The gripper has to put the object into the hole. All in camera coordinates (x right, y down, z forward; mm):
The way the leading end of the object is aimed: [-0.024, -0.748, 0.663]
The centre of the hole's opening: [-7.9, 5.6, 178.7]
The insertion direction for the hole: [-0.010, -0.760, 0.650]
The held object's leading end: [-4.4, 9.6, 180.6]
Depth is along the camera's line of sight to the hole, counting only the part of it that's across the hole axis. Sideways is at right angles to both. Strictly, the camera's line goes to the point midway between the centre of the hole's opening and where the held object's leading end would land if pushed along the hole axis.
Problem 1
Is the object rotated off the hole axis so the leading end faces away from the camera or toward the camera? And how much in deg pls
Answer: away, 1°

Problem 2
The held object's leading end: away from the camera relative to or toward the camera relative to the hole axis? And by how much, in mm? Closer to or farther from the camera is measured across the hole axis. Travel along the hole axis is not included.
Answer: away, 3.9 mm

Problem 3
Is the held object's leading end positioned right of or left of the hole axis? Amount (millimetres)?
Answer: right, 3.7 mm

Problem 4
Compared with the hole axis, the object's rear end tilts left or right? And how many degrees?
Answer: right, 1°
